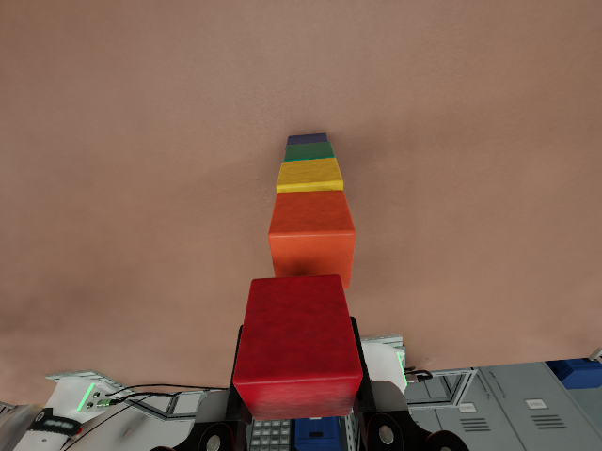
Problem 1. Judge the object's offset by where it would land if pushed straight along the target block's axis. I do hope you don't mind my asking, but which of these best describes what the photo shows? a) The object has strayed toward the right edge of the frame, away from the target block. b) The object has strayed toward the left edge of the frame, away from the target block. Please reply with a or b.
b
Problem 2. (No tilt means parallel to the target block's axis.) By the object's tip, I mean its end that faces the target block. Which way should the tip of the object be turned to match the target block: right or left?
Right
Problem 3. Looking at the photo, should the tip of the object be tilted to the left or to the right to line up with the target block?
To the right.
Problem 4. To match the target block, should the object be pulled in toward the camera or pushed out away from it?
Pulled in
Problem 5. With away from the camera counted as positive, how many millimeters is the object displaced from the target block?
14.9 mm
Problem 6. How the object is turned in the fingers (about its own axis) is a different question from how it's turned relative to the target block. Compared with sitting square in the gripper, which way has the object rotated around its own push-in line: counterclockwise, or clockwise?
It has rotated clockwise, by 2 degrees.
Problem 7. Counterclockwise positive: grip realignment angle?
+2°
